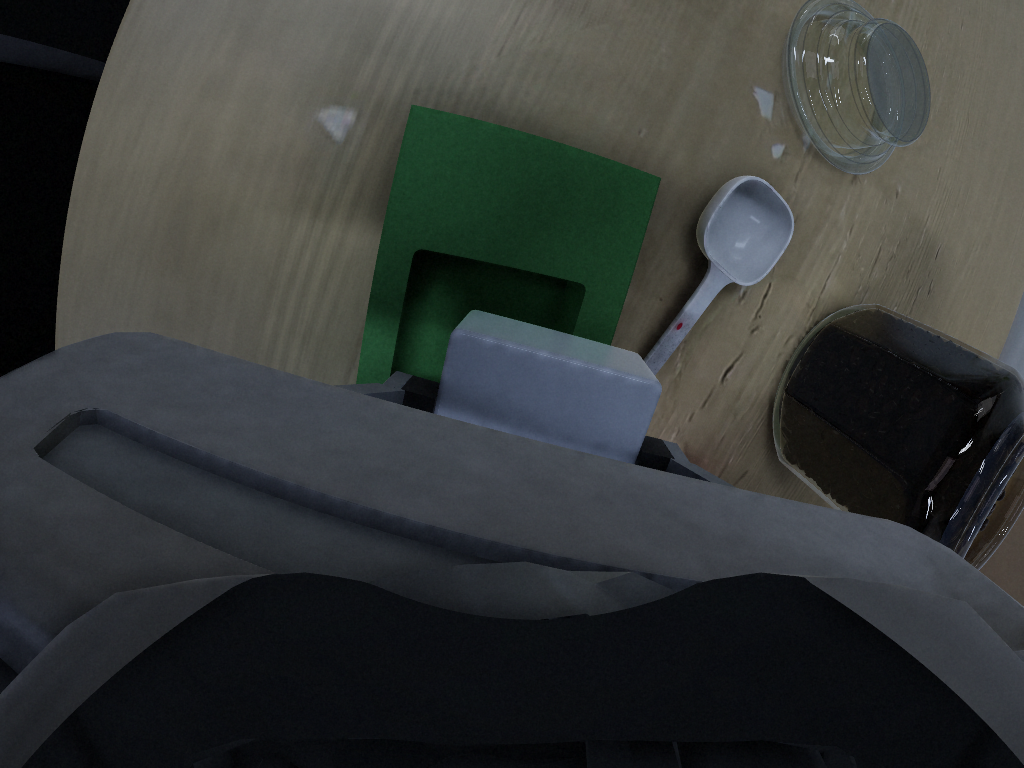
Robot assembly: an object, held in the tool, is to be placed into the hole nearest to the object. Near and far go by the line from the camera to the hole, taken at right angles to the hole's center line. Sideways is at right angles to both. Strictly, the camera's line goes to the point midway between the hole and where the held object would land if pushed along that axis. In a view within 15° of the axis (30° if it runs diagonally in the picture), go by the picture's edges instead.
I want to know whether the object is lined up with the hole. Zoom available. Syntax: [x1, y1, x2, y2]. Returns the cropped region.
[210, 70, 660, 520]
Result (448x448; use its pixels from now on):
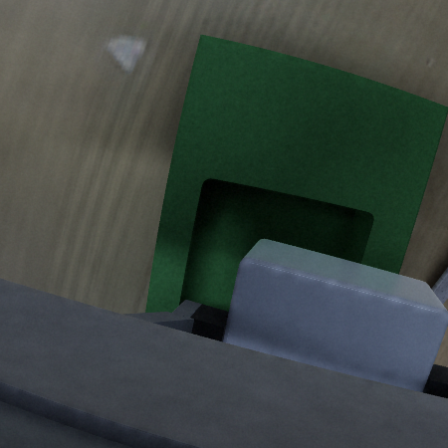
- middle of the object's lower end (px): (322, 341)
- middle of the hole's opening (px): (272, 279)
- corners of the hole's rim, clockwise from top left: (203, 177), (375, 213), (330, 364), (172, 345)
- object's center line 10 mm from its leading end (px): (322, 353)
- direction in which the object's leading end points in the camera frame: [0.06, -0.32, 0.95]
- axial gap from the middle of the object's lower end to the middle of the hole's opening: 13 mm
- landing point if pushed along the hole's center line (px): (312, 323)
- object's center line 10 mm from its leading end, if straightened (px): (331, 356)
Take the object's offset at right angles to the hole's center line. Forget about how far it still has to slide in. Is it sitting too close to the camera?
No
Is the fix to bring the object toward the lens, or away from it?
Toward the lens, 21 mm.
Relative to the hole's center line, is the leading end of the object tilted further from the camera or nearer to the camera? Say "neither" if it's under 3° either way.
further
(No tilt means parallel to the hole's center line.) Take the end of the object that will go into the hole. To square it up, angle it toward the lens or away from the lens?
Toward the lens
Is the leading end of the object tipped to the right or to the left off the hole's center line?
right
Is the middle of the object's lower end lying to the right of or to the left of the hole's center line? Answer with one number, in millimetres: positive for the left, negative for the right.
-5
